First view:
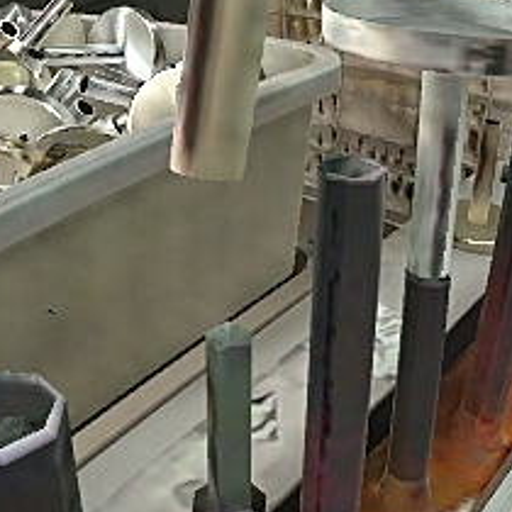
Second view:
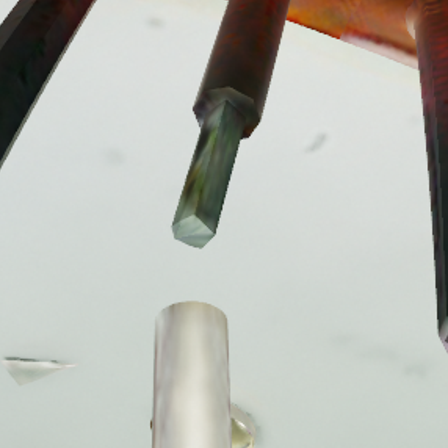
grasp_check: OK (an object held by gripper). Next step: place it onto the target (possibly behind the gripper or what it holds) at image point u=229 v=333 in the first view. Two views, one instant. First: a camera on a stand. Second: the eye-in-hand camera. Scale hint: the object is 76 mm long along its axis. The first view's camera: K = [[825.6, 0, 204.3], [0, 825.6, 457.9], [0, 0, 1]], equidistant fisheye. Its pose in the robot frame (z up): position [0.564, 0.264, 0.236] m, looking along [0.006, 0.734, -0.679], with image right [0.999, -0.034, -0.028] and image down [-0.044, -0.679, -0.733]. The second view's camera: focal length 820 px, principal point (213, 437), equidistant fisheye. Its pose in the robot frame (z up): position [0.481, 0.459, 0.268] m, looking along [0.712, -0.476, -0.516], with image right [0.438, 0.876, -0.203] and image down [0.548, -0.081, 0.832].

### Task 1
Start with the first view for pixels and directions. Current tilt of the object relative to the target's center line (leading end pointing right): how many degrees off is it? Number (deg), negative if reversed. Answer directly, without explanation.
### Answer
-9
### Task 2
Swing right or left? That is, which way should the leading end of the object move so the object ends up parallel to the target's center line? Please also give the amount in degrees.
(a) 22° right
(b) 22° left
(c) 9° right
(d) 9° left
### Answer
c
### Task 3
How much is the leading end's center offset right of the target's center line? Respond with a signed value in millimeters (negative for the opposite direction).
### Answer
-3.1
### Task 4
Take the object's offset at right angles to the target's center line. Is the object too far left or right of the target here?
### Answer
left
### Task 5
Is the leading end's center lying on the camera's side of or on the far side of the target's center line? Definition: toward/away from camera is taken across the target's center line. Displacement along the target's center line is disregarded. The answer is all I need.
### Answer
far side
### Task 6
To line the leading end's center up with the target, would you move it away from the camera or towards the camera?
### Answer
towards
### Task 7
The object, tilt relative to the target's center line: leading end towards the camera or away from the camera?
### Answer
towards
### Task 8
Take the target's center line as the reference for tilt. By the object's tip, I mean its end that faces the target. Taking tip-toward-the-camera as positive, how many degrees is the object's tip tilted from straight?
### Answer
10 degrees
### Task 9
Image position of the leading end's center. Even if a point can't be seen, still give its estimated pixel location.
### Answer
(206, 171)
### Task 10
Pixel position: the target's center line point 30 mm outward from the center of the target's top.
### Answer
(226, 175)
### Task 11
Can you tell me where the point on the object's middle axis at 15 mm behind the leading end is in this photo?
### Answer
(219, 83)
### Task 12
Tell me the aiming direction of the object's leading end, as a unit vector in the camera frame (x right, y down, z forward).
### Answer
[-0.13, 0.83, 0.54]
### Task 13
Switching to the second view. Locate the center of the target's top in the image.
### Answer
(191, 234)
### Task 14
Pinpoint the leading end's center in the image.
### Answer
(191, 323)
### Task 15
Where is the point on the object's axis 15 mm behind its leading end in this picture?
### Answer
(191, 399)
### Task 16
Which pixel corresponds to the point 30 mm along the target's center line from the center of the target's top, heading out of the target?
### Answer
(154, 352)
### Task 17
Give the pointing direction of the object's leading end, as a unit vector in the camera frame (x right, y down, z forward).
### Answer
[-0.02, -0.88, 0.47]
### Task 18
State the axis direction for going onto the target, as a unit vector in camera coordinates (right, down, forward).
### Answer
[0.20, -0.83, 0.52]
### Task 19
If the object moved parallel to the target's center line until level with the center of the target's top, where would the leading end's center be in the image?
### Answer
(222, 215)
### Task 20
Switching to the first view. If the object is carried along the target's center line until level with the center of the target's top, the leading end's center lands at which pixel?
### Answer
(210, 309)
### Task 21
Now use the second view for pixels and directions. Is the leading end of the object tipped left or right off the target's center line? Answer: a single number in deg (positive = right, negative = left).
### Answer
-13
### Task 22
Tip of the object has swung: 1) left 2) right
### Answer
1
